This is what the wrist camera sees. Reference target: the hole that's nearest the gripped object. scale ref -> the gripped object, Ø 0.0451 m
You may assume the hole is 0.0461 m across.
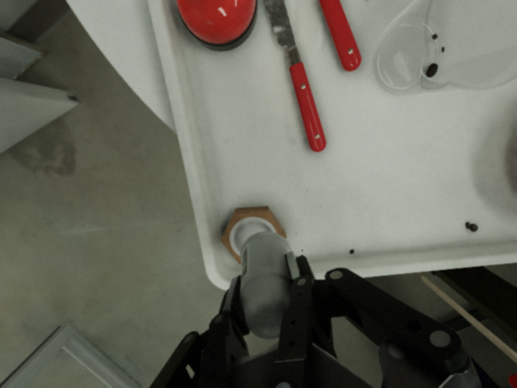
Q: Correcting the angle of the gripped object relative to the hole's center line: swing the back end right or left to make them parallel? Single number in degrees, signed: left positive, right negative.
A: 0
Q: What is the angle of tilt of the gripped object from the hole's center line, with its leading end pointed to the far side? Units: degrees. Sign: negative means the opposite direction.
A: +1
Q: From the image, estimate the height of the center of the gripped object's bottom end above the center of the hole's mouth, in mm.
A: 56 mm
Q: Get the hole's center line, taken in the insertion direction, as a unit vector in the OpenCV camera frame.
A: [0.01, -0.28, 0.96]
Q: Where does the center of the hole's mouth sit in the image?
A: [253, 239]
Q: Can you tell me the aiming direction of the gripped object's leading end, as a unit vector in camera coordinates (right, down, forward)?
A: [0.00, -0.26, 0.97]
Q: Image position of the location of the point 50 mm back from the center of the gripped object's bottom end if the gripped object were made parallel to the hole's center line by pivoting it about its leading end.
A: [268, 296]
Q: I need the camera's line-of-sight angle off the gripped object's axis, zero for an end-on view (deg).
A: 30°
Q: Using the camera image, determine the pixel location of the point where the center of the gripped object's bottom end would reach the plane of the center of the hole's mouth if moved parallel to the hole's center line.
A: [264, 227]
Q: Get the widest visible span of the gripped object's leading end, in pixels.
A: 52 px
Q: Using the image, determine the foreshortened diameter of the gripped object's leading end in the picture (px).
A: 46 px
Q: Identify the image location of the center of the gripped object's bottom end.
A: [266, 254]
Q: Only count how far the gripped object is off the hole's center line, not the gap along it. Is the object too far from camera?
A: No
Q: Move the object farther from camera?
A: Yes
